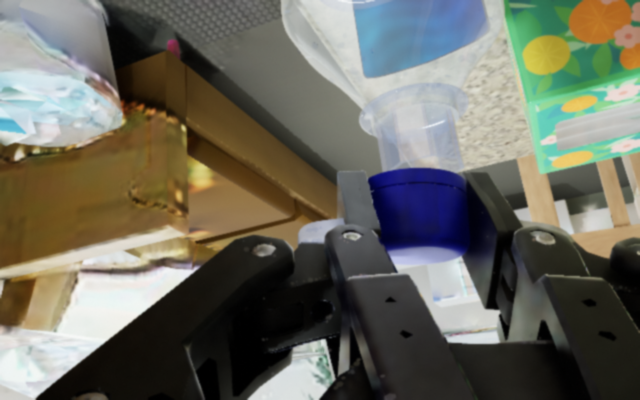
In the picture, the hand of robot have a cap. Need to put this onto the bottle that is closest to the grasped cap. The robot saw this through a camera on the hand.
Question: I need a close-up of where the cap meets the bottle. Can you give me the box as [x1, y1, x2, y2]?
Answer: [330, 110, 530, 310]
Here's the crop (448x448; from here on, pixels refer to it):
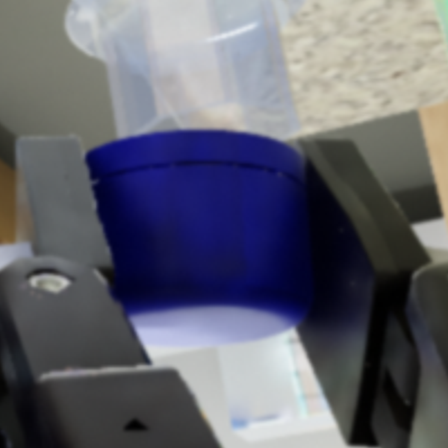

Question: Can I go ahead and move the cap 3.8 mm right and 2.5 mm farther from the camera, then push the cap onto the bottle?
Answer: Not yet. Tilt the cap's back end 7° right, pivoting on its leading end. Then make that move, and guide it straight on.

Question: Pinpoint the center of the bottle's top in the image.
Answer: [210, 137]

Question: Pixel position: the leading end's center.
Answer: [185, 169]

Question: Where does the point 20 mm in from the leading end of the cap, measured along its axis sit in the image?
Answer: [192, 324]

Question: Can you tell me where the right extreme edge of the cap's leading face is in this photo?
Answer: [304, 161]

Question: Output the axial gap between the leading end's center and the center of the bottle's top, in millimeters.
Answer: 4.6 mm

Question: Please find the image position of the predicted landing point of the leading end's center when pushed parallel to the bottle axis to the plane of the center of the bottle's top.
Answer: [179, 135]

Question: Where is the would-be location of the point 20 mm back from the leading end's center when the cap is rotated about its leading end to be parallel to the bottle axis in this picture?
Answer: [212, 321]

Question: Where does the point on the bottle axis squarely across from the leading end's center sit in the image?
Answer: [216, 170]
